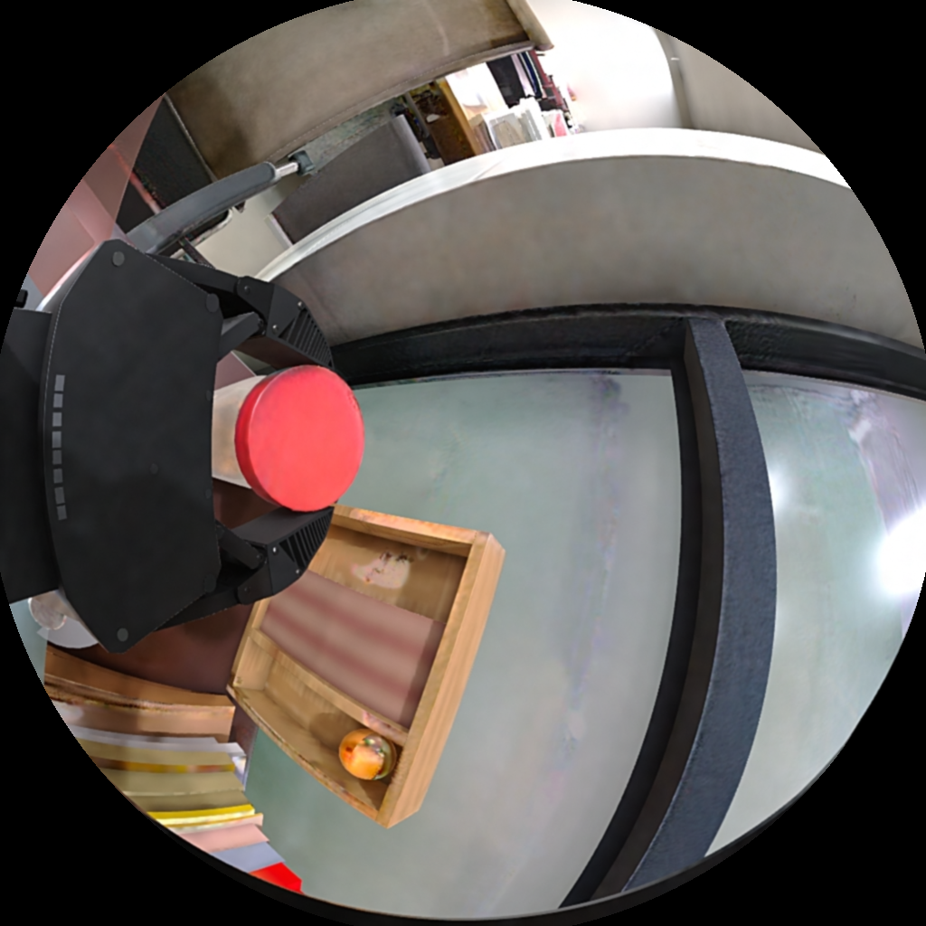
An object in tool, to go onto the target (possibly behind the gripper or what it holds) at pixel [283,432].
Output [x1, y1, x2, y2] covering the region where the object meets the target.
[150, 340, 380, 570]
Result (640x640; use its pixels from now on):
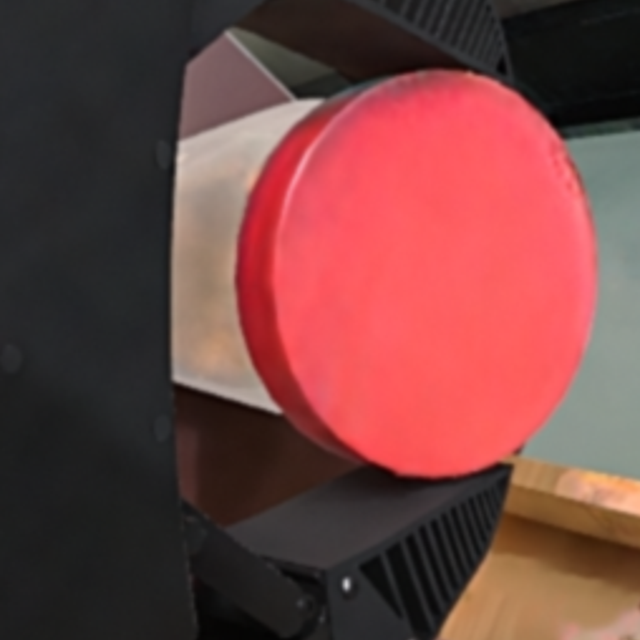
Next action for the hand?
Move the object 3 mm up in the image and 4 mm away from the camera. Then guide it straight on.
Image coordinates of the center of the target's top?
(373, 257)
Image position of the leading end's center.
(409, 273)
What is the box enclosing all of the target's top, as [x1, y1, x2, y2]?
[234, 101, 490, 413]
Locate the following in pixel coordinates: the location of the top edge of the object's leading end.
(416, 80)
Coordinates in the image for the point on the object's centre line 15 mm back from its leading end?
(454, 273)
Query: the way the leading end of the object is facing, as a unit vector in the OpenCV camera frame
[-0.88, -0.06, 0.47]
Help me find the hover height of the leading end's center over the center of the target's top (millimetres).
20 mm
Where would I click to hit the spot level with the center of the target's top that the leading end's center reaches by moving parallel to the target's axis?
(357, 273)
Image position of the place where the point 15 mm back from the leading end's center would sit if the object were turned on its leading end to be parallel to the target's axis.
(454, 273)
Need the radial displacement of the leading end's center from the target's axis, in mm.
5 mm
